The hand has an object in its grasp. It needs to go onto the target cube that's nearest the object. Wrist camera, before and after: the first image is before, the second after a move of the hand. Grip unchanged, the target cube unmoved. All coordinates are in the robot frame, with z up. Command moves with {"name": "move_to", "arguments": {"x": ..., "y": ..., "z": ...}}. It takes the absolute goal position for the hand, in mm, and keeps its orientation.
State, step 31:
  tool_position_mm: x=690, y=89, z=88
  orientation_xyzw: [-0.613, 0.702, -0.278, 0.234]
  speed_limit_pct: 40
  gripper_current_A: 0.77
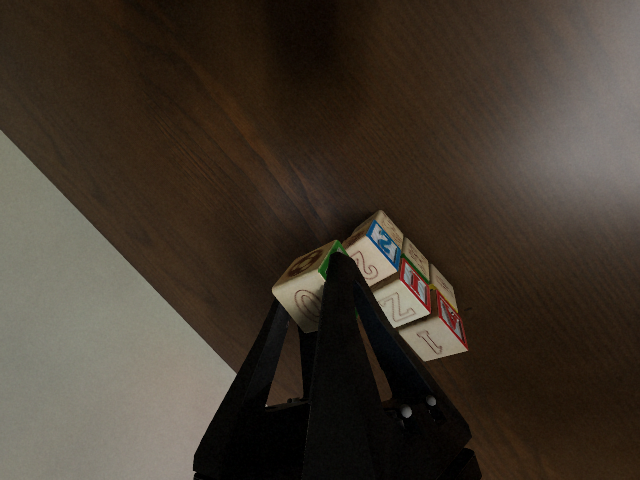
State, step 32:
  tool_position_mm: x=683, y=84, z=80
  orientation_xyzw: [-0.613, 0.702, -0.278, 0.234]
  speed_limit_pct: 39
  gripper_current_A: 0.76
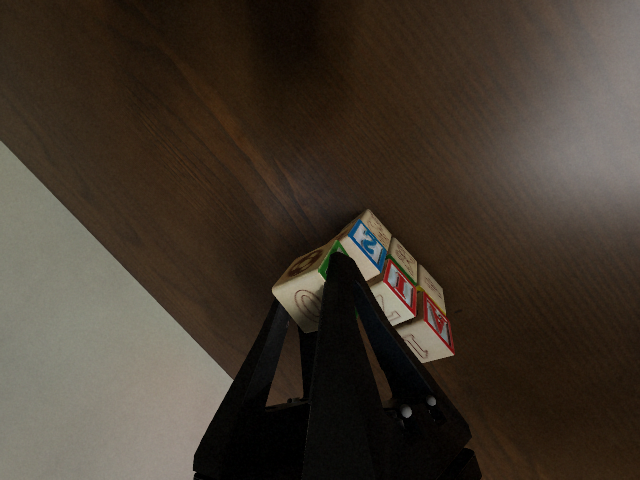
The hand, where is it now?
x=683, y=84, z=80
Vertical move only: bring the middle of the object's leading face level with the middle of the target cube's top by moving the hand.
{"name": "move_to", "arguments": {"x": 683, "y": 84, "z": 70}}
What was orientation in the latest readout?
[-0.613, 0.702, -0.278, 0.234]
